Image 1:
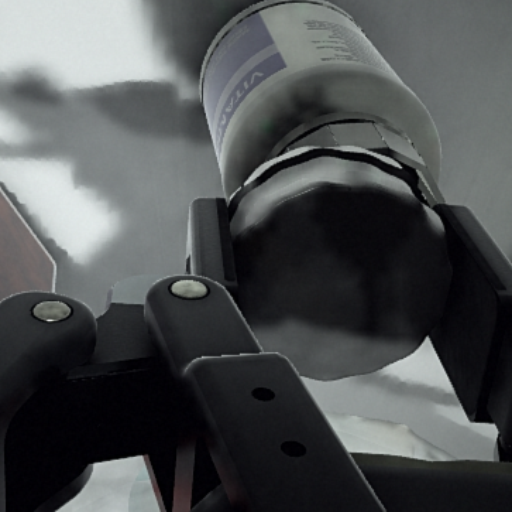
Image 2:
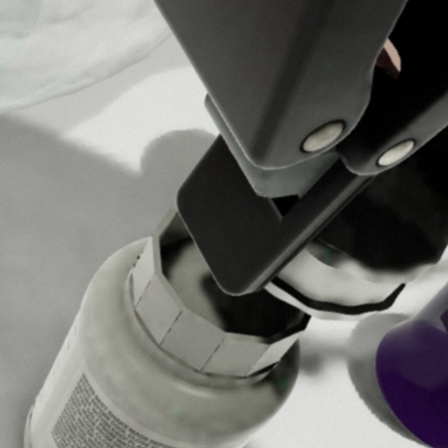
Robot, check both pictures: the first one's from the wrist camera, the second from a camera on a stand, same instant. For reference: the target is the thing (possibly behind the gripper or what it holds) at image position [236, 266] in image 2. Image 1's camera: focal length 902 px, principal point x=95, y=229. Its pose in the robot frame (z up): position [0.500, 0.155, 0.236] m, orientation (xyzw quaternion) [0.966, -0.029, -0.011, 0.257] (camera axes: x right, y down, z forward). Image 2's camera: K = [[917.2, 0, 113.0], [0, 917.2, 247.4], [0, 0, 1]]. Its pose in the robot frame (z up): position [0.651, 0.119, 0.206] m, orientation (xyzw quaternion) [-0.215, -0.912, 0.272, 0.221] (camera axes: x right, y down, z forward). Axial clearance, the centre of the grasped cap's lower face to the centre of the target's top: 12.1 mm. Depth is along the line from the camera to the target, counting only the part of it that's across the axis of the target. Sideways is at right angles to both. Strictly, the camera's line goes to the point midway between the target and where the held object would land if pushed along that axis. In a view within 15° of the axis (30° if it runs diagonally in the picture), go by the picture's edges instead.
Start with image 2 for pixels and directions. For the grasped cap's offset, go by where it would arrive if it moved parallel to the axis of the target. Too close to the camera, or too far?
Too far.
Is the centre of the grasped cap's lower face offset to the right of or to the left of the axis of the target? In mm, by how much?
right, 6.7 mm
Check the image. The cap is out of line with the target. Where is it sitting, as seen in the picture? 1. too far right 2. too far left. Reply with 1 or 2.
1
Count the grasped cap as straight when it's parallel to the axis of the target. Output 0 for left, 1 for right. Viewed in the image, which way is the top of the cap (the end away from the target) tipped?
1
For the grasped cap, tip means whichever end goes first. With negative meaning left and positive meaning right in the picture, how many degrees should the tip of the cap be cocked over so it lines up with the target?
5°
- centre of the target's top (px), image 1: x=357, y=225
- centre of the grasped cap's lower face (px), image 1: x=322, y=247
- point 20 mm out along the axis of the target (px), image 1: x=385, y=281
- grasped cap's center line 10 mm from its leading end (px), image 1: x=332, y=273
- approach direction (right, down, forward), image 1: [0.01, -0.50, 0.87]
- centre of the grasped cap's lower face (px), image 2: x=309, y=225
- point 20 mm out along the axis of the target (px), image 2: x=281, y=198
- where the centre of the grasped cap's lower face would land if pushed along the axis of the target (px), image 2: x=281, y=263
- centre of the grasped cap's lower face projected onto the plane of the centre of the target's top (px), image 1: x=309, y=215
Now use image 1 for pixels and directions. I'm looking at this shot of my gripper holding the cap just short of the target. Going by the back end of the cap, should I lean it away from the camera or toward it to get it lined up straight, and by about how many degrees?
Away from the camera, 5°
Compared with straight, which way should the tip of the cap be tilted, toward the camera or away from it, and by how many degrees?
Toward the camera, 5°
